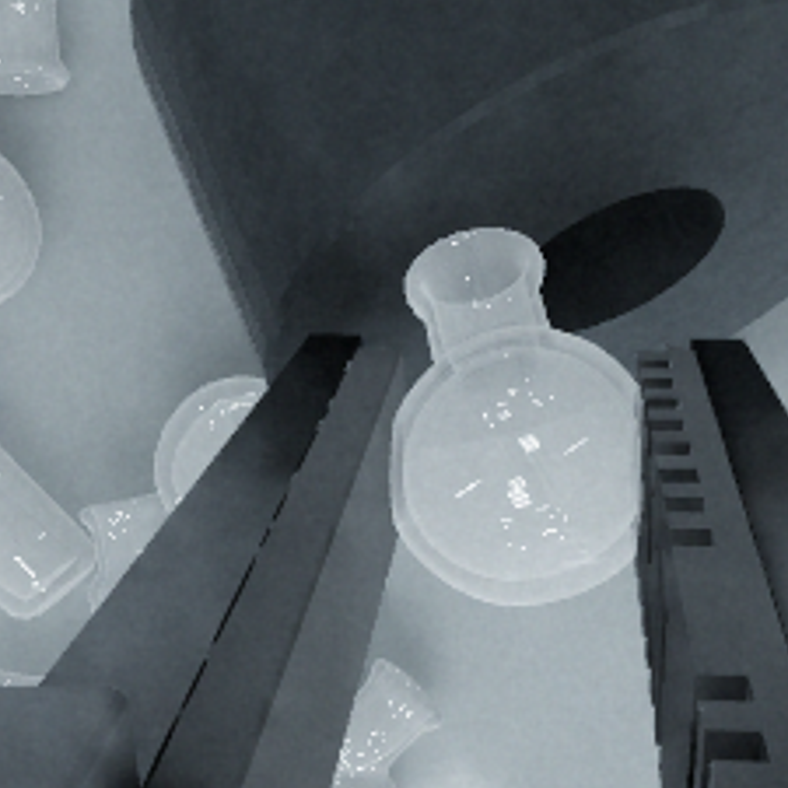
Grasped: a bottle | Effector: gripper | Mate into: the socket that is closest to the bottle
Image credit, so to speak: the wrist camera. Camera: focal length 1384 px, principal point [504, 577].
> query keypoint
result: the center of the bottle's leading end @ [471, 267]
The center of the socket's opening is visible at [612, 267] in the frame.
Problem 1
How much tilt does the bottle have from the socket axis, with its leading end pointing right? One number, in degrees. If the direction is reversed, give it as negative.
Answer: +8
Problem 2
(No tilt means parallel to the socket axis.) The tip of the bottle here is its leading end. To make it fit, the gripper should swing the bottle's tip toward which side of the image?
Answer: Left
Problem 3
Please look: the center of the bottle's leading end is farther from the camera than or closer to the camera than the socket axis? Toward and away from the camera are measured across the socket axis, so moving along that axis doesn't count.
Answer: closer
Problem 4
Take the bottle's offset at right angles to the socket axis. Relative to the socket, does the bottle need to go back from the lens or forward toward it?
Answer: Back from the lens, 16 mm.
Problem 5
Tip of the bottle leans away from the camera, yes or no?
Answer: Yes
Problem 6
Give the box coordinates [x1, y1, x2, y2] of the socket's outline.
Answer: [496, 187, 724, 337]
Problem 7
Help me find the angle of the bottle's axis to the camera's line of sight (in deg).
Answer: 57
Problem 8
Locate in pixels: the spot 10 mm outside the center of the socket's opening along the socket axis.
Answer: [663, 372]
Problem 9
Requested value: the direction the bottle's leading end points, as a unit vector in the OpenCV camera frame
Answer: [-0.23, -0.91, 0.35]
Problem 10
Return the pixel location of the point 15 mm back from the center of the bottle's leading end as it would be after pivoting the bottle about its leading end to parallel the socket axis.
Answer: [557, 453]
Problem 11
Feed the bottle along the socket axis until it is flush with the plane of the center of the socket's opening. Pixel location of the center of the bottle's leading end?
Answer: [457, 236]
